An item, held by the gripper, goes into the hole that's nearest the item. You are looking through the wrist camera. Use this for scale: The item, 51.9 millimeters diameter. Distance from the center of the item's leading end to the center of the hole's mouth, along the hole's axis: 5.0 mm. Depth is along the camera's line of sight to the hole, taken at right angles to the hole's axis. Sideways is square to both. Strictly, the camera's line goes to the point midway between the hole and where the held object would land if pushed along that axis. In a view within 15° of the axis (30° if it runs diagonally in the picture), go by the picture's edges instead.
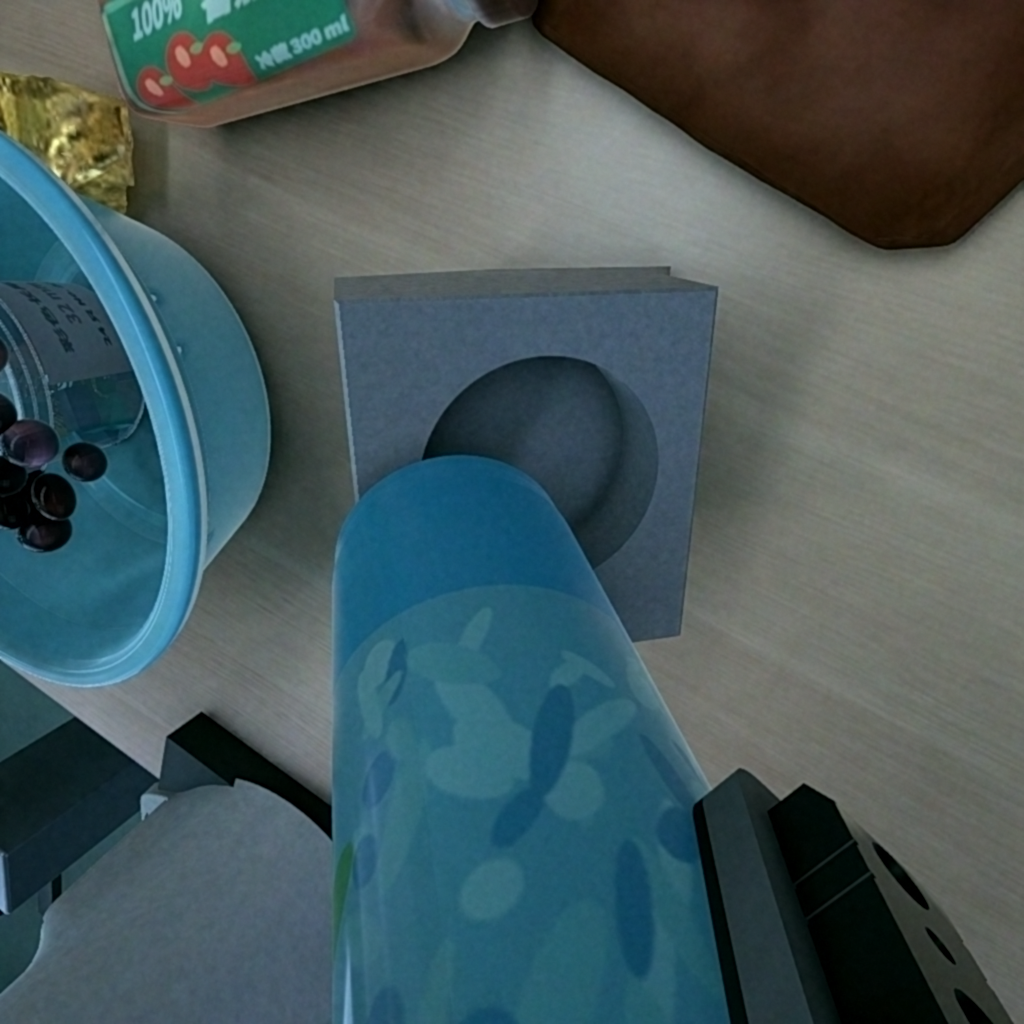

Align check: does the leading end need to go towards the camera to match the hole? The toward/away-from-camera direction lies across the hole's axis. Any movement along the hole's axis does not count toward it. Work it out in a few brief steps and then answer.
Leading end at [452, 557], hole at [543, 479]
Gap along the axis ≈ 5.0 mm
Pushed straight in, it lands at [449, 547]
Its miss has a component of 17.8 px away from the camera
Scale that way ≈ 3.92 px/mm
Offset = 17.8 / 3.92 = 4.5 mm
Answer: yes
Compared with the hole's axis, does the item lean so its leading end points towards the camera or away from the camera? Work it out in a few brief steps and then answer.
If it were straight, the item would be seen about 29° from end-on
It's seen about 35° from end-on
Its tail end leans 35 - 29 = 6° away from the camera, so its leading end points towards the camera
Answer: towards
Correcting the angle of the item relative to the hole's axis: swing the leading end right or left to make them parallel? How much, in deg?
left, 3°
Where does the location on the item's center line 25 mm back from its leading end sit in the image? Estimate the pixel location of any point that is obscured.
[471, 630]
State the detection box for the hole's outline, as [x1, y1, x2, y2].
[419, 355, 657, 587]
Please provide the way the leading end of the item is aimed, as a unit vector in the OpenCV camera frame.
[-0.22, -0.51, 0.84]
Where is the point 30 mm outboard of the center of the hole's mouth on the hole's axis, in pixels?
[585, 536]
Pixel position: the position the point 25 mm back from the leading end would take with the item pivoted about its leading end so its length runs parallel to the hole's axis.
[472, 617]
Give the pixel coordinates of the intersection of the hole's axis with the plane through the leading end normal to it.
[549, 487]
